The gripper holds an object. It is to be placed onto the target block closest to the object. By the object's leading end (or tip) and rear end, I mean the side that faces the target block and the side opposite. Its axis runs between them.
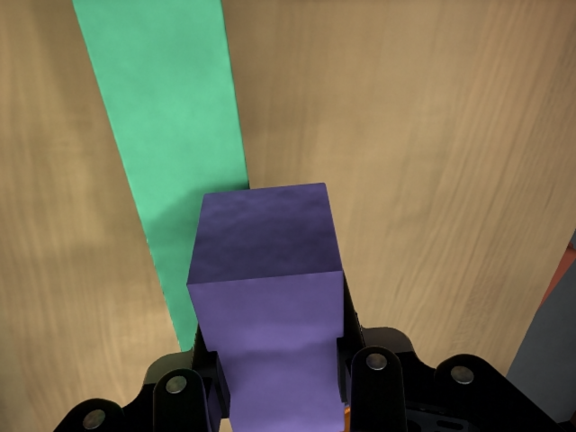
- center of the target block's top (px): [193, 195]
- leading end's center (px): [276, 276]
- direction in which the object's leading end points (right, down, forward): [-0.04, -0.61, 0.80]
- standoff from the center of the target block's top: 10.2 mm
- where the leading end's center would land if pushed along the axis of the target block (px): [269, 259]
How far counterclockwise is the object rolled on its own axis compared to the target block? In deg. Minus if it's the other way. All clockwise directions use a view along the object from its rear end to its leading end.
1
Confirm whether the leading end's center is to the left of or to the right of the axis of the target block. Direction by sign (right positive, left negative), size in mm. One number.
18.2
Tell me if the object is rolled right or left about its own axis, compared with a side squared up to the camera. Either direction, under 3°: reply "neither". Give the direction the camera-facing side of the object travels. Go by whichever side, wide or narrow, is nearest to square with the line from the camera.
left
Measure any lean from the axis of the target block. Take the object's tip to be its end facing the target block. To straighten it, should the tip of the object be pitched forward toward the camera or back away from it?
The tip should be pitched back away from the camera.
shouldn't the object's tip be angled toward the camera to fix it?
no
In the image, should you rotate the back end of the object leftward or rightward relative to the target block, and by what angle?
Rightward, 14°
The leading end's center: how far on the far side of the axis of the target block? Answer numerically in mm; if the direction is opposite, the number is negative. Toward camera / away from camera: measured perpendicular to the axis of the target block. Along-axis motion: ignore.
34.1
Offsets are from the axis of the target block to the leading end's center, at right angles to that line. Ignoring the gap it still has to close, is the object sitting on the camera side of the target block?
No
